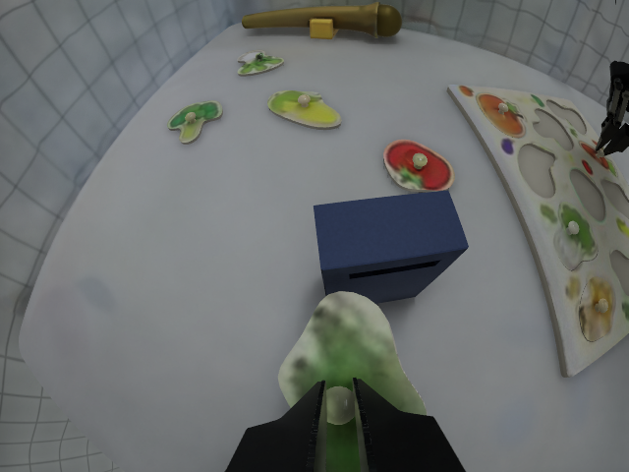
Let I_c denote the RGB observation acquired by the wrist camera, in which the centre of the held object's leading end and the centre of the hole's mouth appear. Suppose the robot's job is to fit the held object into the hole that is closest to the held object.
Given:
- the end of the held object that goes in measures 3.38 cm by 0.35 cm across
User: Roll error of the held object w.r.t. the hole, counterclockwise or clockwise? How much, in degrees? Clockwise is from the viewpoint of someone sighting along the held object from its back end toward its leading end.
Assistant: 24° counterclockwise
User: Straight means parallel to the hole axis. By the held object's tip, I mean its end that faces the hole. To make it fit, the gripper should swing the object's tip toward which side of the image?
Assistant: Right
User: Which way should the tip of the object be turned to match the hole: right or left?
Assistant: Right
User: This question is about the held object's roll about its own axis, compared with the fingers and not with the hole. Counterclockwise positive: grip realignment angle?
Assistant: -25°
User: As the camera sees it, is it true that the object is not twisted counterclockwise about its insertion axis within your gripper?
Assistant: No
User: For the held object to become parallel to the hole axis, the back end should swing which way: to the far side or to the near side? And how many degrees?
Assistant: 12° to the far side
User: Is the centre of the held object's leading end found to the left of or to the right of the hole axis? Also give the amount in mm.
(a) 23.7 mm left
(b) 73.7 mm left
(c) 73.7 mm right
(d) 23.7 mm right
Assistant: a
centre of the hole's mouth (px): (395, 269)
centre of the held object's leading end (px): (335, 294)
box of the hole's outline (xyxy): [348, 259, 441, 279]
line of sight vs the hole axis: 74°
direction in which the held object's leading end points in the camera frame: [-0.09, -0.78, 0.62]
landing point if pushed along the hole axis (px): (333, 277)
